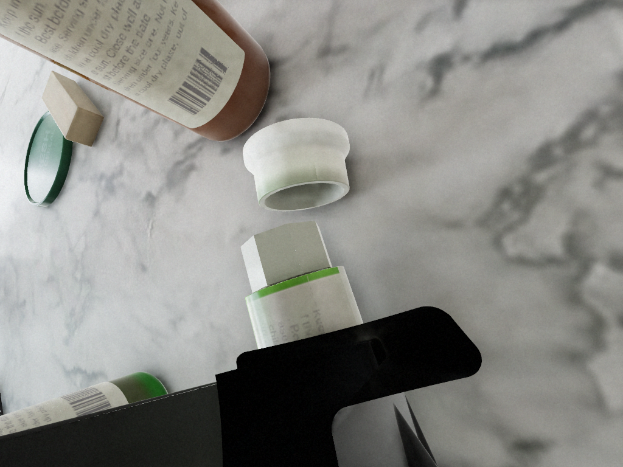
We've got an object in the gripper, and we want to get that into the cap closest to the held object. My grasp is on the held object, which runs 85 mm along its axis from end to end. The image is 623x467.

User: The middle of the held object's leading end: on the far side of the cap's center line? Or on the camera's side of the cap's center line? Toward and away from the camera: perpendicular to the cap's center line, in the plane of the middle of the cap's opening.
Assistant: camera's side

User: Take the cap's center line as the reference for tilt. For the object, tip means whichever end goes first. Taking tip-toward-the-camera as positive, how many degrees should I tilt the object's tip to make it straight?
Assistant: 4 degrees

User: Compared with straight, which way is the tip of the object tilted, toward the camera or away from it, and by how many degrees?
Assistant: Away from the camera, 4°

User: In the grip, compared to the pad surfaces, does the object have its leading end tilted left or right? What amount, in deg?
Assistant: right, 1°

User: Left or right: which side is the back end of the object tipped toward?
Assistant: Right
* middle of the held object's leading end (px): (281, 236)
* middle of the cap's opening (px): (304, 198)
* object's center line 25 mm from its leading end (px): (307, 321)
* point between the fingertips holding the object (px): (325, 368)
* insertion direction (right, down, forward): [-0.17, -0.97, 0.16]
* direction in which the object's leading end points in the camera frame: [-0.30, -0.93, 0.22]
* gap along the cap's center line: 11.6 mm
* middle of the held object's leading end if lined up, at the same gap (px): (310, 233)
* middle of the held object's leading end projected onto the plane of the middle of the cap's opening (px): (275, 199)
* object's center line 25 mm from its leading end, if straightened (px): (294, 323)
